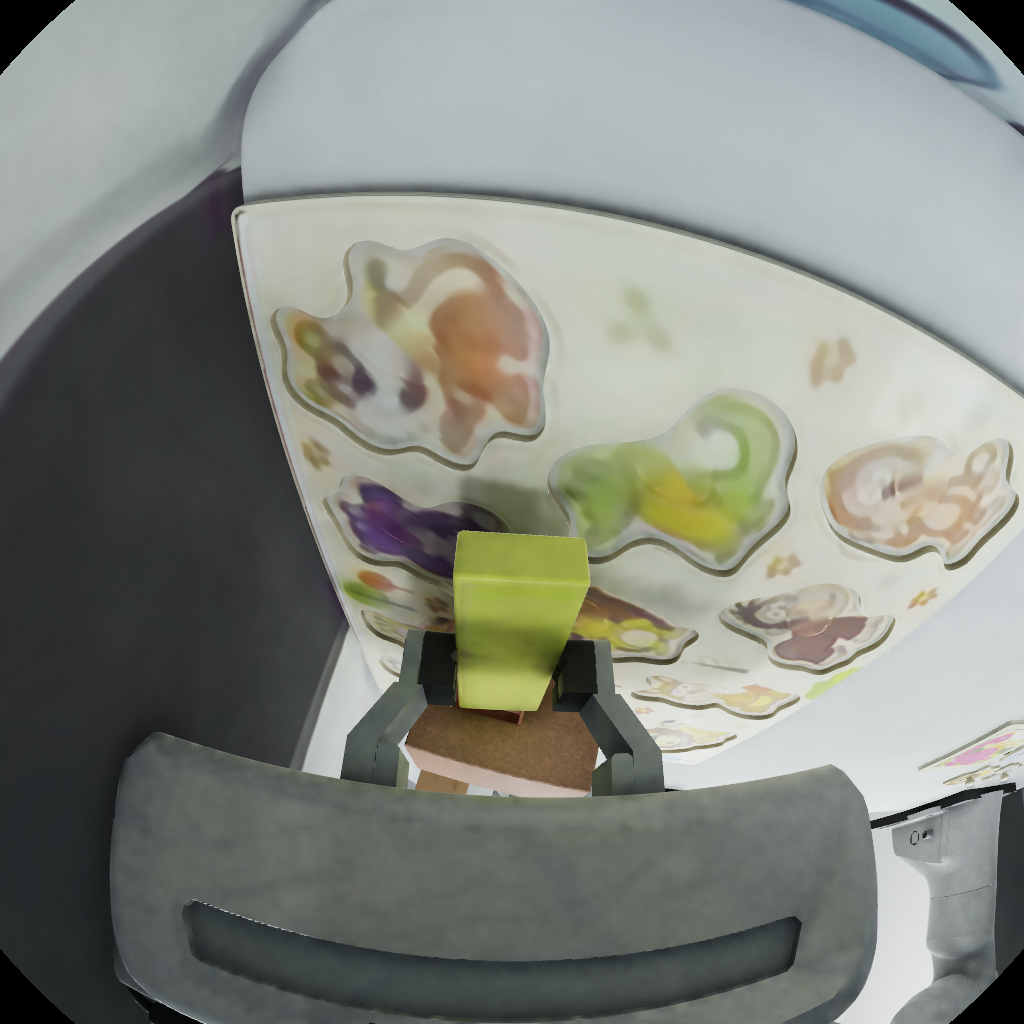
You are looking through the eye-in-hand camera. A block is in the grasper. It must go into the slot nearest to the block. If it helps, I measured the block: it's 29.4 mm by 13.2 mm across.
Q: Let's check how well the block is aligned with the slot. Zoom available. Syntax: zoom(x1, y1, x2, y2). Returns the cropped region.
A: zoom(380, 520, 610, 750)
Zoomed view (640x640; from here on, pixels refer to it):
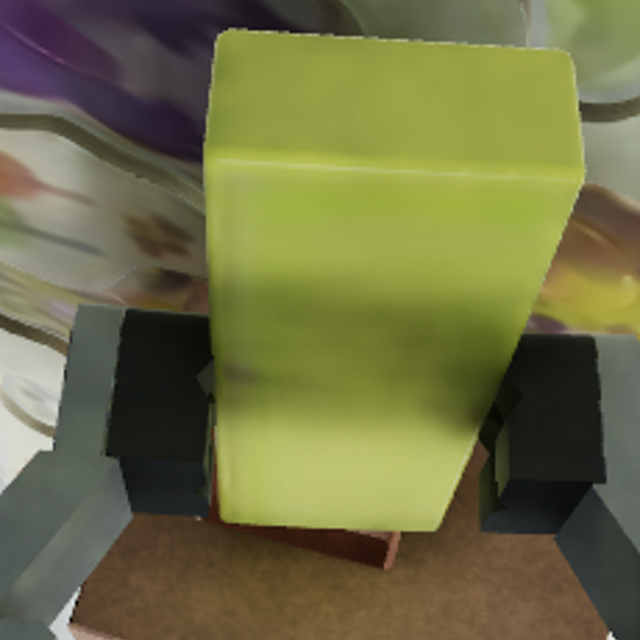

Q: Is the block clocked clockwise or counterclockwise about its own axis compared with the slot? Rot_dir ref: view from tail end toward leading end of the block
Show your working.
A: Across its leading end, its midline runs from (221, 479) to (438, 489)
Matched to the slot, that would run from (226, 457) to (435, 511)
So it's rolled about 13° counterclockwise
So: counterclockwise

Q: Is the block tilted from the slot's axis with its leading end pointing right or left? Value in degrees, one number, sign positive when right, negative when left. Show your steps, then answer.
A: Leading end at (330, 485)
50 mm back along its center line: (359, 322)
If it were straight, that would be at (362, 330)
The difference has a component of 4.0 px left
At about 9.83 px/mm, that's 4.0 / 9.83 = 0.4 mm
Its tail end leans asin(0.4 / 50) = 0° that way
So: 0

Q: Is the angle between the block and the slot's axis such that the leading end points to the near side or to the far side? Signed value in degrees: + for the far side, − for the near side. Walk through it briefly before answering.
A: If it were straight, the block would be seen about 19° from end-on
It's seen about 20° from end-on
Its tail end leans 20 - 19 = 1° to the far side, so its leading end points to the near side
So: -1

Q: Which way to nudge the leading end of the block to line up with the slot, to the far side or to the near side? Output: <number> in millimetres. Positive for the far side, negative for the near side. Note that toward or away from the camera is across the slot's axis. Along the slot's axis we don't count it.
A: -1.6

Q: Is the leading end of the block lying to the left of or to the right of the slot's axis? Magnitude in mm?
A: 4.2 mm right

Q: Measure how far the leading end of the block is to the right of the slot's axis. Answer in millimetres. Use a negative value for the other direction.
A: 4.2

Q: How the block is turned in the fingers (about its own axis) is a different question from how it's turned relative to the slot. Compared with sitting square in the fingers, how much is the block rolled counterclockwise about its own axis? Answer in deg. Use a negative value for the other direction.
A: 1
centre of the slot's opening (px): (296, 498)
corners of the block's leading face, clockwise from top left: (225, 435), (437, 445), (438, 534), (218, 524)
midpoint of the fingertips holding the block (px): (356, 336)
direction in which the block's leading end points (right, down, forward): [-0.08, 0.67, 0.74]
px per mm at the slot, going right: 7.3
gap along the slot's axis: 3.2 mm
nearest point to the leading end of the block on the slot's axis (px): (297, 490)
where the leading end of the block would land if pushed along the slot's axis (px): (328, 492)
